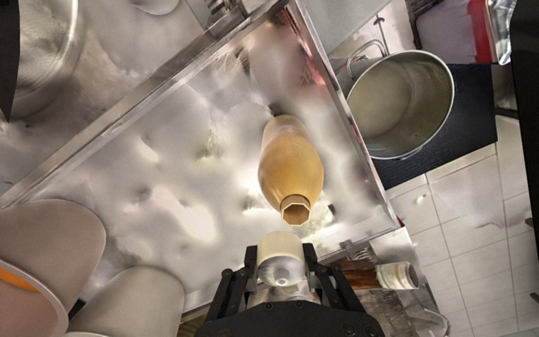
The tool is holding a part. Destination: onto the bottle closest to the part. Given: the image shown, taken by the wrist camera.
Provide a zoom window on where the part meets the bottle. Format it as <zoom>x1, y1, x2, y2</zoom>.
<zoom>210, 150, 350, 290</zoom>
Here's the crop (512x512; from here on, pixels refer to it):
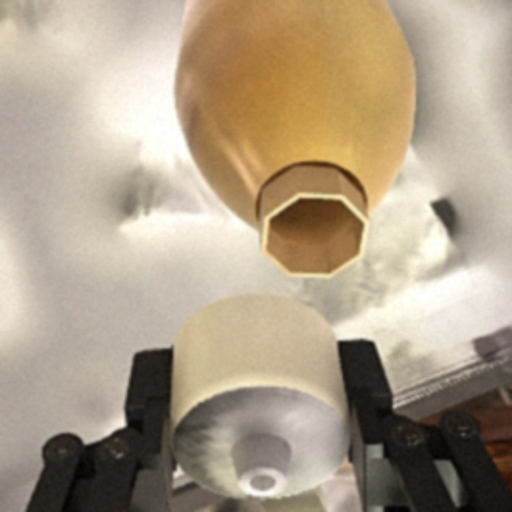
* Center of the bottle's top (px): (314, 237)
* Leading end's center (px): (255, 350)
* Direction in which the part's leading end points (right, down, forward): [0.00, -0.46, 0.89]
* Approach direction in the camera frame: [0.00, -0.44, 0.90]
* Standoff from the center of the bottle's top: 44.0 mm
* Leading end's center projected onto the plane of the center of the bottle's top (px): (248, 226)

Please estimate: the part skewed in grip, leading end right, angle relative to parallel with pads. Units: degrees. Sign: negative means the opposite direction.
1

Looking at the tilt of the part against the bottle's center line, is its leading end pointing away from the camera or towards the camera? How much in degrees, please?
1° towards

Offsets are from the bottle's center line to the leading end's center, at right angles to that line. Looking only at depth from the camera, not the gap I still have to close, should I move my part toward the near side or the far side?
Toward the far side.

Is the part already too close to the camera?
Yes
